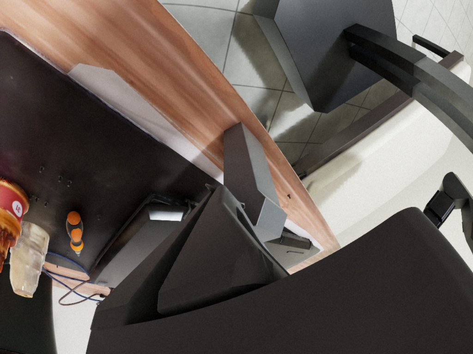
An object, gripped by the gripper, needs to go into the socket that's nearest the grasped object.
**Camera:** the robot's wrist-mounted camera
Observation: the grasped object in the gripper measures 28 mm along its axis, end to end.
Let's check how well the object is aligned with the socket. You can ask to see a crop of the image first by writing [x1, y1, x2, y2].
[170, 160, 270, 260]
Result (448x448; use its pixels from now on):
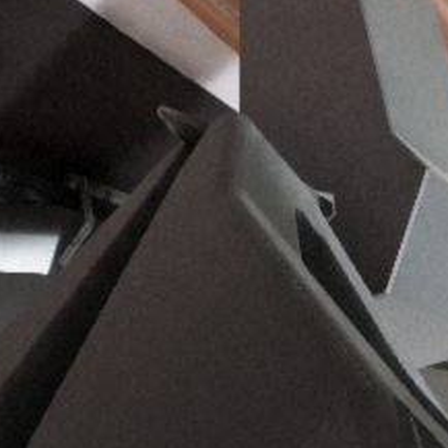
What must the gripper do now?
Shift the object 2.5 mm further from the camera. Then guide it straight in.
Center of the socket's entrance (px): (317, 209)
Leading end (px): (305, 204)
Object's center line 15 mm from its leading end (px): (233, 158)
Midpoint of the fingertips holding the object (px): (239, 166)
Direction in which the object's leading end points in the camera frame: [0.54, 0.45, 0.71]
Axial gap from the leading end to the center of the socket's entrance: 5.7 mm
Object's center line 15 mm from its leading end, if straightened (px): (232, 161)
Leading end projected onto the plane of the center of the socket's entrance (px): (329, 219)
